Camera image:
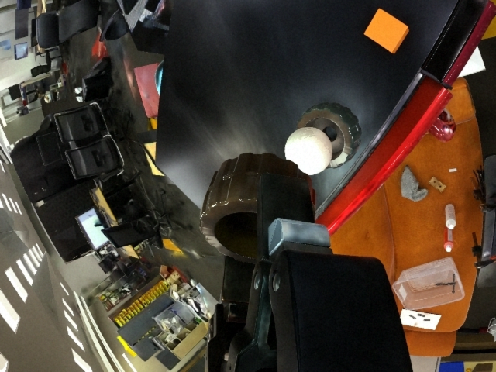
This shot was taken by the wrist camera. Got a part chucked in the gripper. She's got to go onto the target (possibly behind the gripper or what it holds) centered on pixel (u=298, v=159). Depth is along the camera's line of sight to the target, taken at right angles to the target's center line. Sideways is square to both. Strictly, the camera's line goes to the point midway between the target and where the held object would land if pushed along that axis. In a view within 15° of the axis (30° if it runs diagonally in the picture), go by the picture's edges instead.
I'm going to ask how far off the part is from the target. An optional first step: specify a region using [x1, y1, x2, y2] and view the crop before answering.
[160, 120, 330, 290]
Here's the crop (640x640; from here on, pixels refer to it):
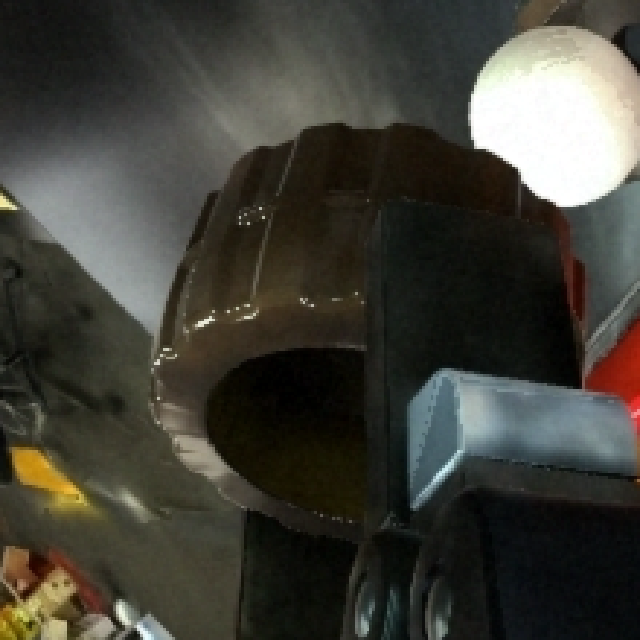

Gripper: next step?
Swing the part's back end 27 degrees up in the image and 7 degrees away from the camera, pivoting on its leading end. Shift the part 2 mm up in the image and 4 mm toward the camera. Then push it straight on.

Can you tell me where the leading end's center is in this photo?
(386, 280)

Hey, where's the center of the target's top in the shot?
(522, 147)

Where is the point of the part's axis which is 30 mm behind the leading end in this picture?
(355, 437)

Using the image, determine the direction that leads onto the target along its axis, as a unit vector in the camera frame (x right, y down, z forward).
[0.58, -0.43, 0.69]

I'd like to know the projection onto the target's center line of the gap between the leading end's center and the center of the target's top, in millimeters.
47 mm

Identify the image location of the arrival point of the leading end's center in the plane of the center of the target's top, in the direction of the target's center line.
(515, 169)

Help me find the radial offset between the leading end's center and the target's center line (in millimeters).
5 mm
